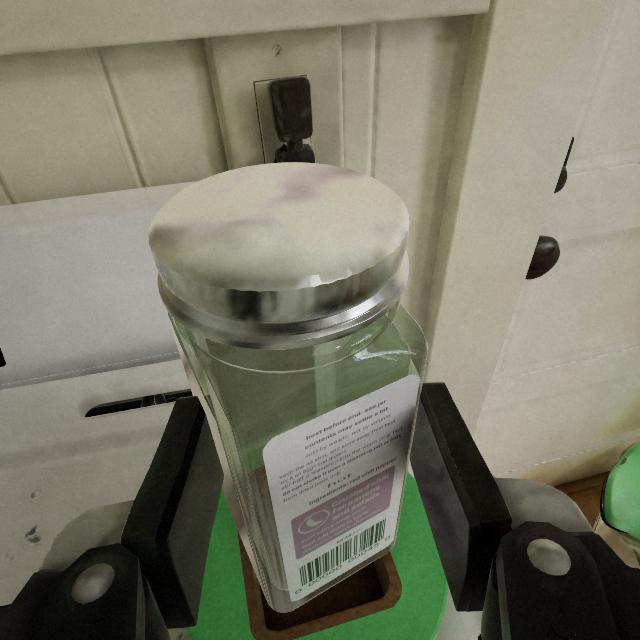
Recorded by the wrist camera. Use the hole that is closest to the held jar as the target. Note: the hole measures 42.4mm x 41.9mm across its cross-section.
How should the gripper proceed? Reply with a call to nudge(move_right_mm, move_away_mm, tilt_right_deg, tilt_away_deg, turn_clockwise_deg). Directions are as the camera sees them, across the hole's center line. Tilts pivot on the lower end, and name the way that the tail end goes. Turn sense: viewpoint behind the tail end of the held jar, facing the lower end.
nudge(0.4, -0.1, -1, -1, 14)
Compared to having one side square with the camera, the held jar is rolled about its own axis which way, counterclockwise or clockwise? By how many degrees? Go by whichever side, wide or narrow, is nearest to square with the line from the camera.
Counterclockwise, 22°
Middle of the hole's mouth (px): (313, 545)
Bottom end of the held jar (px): (309, 521)
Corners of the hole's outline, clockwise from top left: (242, 503), (352, 474), (395, 594), (262, 636)
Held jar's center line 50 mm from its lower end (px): (299, 422)
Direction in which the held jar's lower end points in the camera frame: [0.03, 0.76, 0.65]
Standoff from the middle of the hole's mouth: 17.7 mm
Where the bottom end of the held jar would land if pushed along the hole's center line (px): (312, 545)
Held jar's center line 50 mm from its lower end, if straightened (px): (297, 426)
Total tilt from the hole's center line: 2°
